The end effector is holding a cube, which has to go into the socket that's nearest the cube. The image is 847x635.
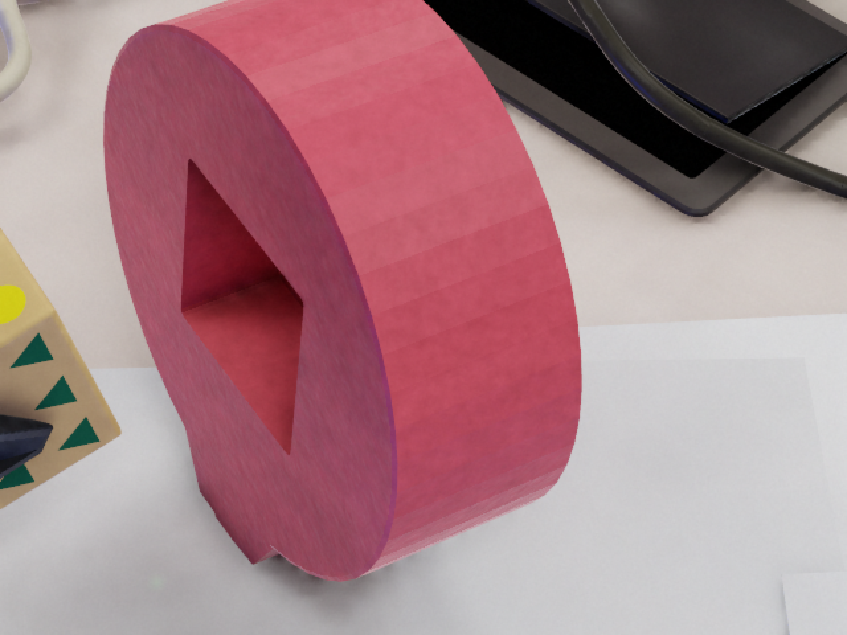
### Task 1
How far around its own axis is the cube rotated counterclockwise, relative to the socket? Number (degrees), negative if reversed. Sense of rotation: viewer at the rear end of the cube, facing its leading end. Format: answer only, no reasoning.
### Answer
1
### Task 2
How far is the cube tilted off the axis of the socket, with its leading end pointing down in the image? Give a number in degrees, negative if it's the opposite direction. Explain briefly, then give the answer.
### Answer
Leading end at (41, 298)
10 mm back along its center line: (7, 319)
If it were straight, that would be at (5, 311)
The difference has a component of 7.8 px down in the image
At about 4.01 px/mm, that's 7.8 / 4.01 = 1.9 mm
Its rear end leans asin(1.9 / 10) = 11° that way, so its leading end points up in the image
Final answer: -11
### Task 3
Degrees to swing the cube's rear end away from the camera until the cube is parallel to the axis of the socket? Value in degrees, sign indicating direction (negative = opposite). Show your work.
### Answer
If it were straight, the cube would be seen about 72° from end-on
It's seen about 88° from end-on
Its rear end leans 88 - 72 = 16° away from the camera, so its leading end points toward the camera
Final answer: -16
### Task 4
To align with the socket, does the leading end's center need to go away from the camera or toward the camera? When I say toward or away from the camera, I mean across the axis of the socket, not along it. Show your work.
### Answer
Leading end at (41, 298), socket at (239, 307)
Gap along the axis ≈ 50.5 mm
Pushed straight in, it lands at (217, 234)
Its miss has a component of 4.9 px toward the camera
Scale that way ≈ 1.45 px/mm
Offset = 4.9 / 1.45 = 3.4 mm
Final answer: away
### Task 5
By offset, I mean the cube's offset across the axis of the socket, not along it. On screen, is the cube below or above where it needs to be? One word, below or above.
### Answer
above
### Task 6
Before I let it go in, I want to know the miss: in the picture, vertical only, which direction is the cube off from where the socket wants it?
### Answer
Up
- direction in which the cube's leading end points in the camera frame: [0.84, -0.52, 0.14]
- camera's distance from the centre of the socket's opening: 78.6 cm
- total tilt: 20 deg
